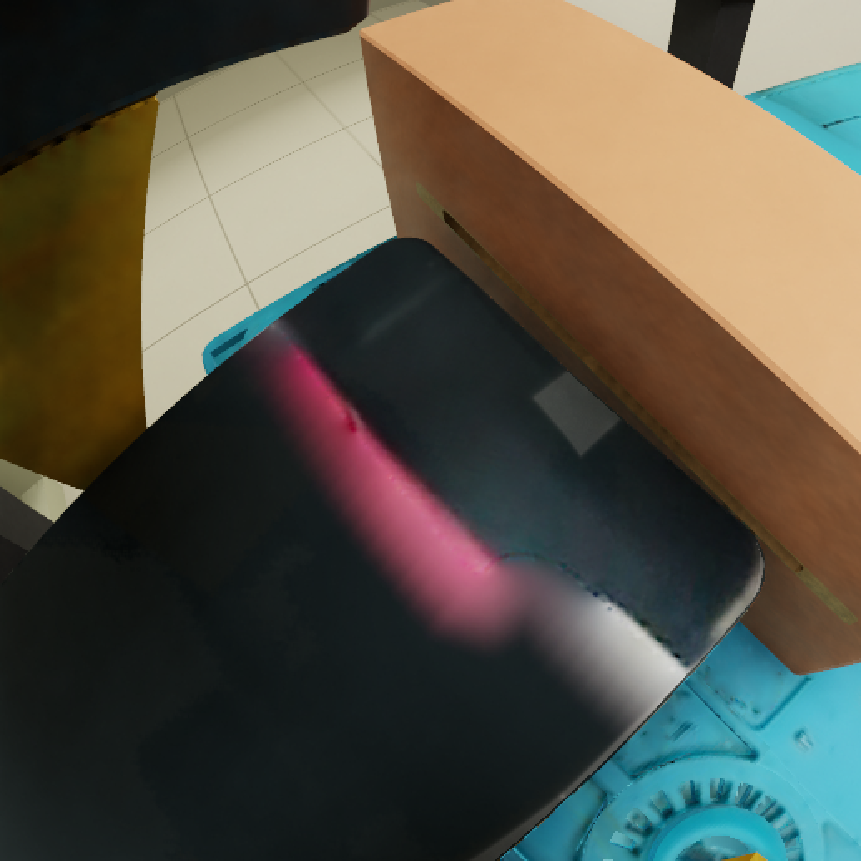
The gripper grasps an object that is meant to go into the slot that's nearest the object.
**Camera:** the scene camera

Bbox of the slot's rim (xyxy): [442, 212, 798, 572]
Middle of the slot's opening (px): (592, 363)
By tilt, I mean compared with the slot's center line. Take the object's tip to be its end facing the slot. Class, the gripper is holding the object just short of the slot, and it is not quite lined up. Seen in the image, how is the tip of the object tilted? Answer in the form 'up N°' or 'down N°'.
up 5.5°
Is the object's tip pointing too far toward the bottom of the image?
No
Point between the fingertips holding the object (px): (213, 698)
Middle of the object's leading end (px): (569, 369)
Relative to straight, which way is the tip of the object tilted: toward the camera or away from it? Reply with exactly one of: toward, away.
toward
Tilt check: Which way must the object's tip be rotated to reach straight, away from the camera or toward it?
The tip must be rotated 1.6° away from the camera.
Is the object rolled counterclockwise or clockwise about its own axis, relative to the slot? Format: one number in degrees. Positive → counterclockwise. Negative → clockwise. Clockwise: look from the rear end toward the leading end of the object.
-0.6
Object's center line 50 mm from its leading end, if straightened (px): (273, 576)
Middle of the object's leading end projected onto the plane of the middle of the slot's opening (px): (585, 358)
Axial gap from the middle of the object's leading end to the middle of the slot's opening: 3.0 mm
